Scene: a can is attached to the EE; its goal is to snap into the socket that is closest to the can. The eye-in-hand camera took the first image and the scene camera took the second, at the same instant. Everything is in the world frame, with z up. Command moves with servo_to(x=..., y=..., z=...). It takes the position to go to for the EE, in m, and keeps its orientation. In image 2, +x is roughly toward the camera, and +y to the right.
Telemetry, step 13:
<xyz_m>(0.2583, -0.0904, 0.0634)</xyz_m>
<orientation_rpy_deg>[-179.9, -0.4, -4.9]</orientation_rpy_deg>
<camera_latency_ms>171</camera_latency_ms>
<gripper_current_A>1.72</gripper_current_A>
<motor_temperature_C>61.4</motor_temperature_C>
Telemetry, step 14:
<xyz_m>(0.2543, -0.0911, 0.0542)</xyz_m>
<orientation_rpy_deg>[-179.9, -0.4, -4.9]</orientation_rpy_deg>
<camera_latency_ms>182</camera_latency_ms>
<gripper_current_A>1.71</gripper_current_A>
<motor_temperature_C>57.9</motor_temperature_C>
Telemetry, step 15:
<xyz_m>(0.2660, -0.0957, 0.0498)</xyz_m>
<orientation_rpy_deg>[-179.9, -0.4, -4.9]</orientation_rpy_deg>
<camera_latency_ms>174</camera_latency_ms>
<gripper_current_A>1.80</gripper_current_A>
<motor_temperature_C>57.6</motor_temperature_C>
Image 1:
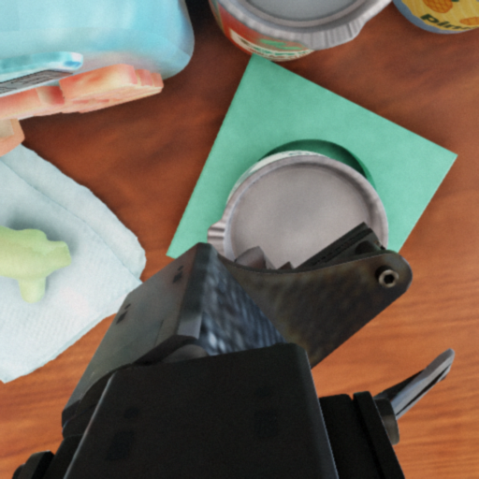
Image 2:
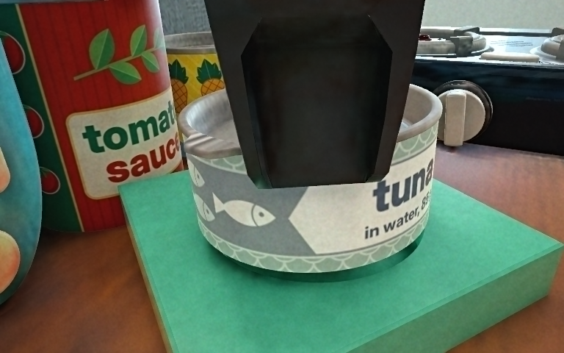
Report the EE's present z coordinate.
0.0498
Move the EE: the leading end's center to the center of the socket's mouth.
servo_to(x=0.2589, y=-0.0938, z=0.0423)
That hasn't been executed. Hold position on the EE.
servo_to(x=0.2660, y=-0.0957, z=0.0498)
